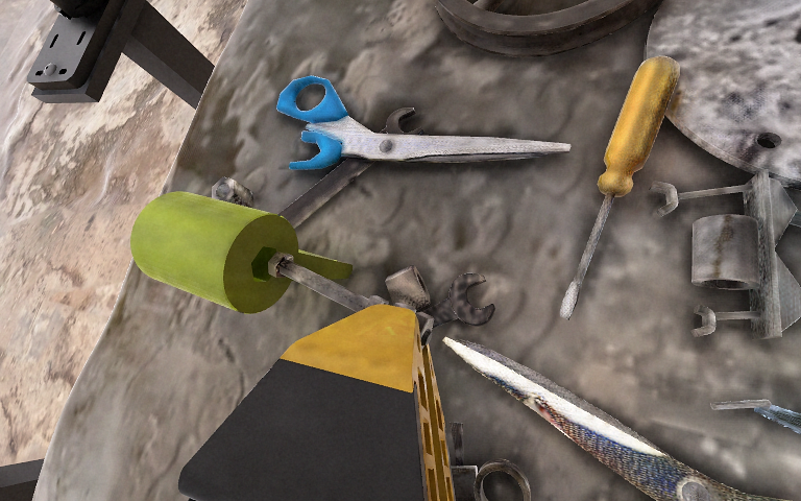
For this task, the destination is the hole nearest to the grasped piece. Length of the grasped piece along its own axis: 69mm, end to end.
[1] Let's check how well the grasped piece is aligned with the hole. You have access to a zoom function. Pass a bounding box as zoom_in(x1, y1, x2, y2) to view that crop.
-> zoom_in(230, 190, 360, 320)
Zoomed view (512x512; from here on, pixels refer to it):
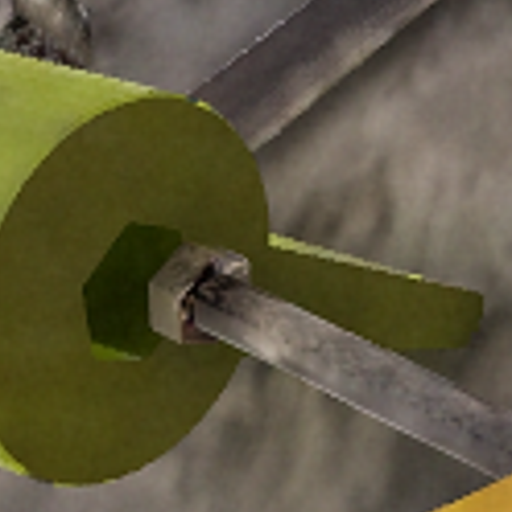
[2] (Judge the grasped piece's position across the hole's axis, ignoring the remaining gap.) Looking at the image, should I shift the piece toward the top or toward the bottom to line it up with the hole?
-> Shift it toward the bottom of the image.
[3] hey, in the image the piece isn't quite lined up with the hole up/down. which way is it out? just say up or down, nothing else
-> up
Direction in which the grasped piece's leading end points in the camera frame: [-0.86, -0.35, 0.38]
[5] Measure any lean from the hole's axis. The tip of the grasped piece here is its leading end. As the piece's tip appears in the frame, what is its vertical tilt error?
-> Tip tilted up
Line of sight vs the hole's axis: 50°
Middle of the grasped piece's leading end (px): (186, 286)
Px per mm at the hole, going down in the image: 10.1
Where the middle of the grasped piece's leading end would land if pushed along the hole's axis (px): (166, 280)
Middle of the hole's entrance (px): (138, 292)
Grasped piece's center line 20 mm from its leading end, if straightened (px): (347, 336)
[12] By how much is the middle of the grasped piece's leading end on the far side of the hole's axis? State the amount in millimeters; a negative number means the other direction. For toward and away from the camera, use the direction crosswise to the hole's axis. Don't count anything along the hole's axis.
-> 3.3
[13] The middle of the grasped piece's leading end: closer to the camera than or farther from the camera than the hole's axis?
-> Farther
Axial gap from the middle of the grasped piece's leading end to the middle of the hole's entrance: 2.7 mm
